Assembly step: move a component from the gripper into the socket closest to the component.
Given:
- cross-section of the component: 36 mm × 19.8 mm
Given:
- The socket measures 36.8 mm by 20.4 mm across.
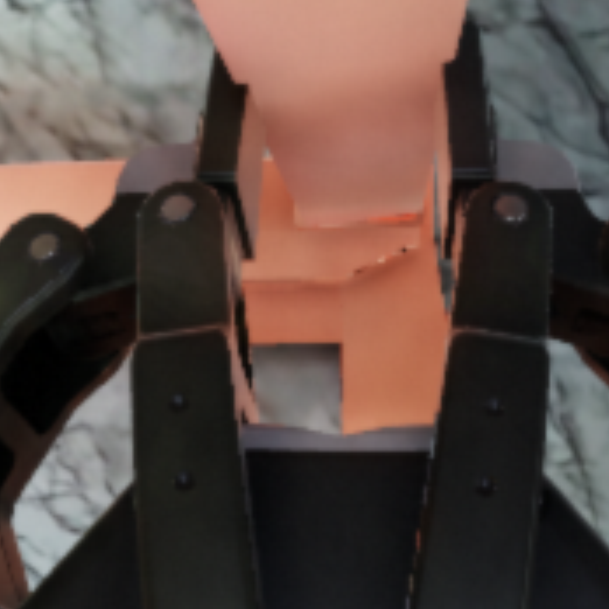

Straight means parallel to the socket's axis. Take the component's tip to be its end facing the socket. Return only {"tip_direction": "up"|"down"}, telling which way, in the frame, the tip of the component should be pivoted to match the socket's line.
{"tip_direction": "up"}
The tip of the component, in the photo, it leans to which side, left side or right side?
right
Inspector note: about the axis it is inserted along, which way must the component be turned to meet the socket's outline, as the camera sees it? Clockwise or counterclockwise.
clockwise
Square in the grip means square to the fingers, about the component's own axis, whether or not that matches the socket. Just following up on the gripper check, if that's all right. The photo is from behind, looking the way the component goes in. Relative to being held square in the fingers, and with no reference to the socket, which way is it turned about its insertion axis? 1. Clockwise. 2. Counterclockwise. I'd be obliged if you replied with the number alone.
2
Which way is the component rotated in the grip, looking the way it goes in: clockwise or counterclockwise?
counterclockwise
